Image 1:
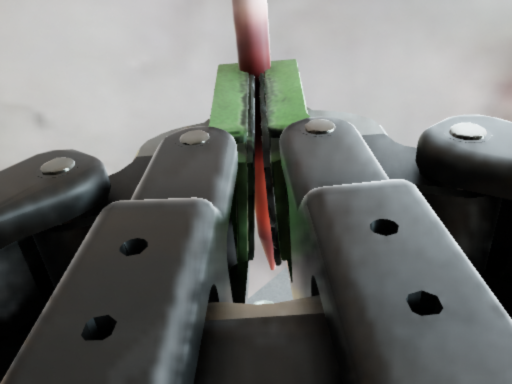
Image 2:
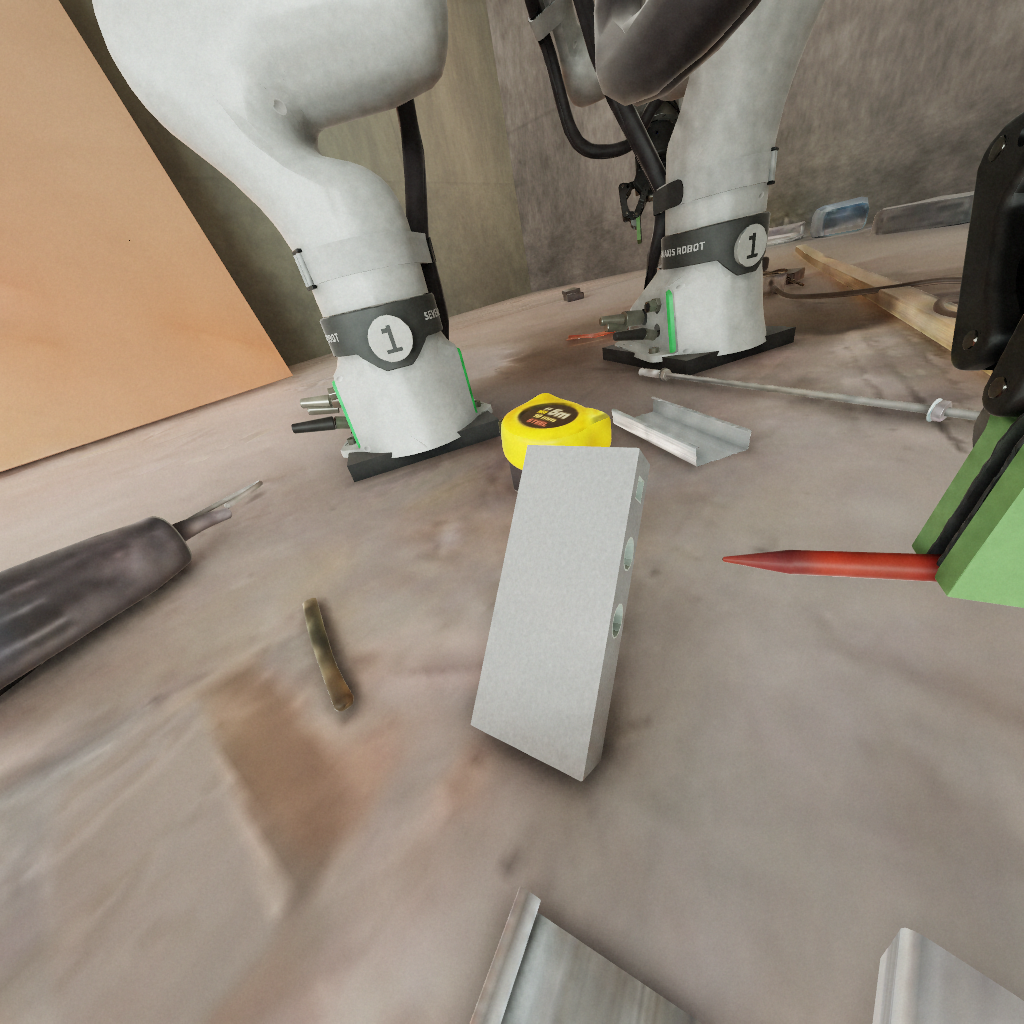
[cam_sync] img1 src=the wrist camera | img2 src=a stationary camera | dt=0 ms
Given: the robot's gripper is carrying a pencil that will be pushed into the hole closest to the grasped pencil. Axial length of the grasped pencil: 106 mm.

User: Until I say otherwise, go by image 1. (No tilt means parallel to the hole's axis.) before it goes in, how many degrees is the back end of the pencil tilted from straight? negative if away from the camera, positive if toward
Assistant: +4°

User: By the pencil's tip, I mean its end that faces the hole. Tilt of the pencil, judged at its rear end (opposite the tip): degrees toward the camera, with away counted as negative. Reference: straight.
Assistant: 4°

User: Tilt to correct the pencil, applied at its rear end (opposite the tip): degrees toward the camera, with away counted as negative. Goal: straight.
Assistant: -4°

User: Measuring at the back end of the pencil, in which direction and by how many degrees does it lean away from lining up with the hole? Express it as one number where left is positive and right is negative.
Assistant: +8°

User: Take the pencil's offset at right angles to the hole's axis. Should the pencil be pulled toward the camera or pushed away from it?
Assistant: pushed

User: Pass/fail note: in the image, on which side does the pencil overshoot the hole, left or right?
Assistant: Right
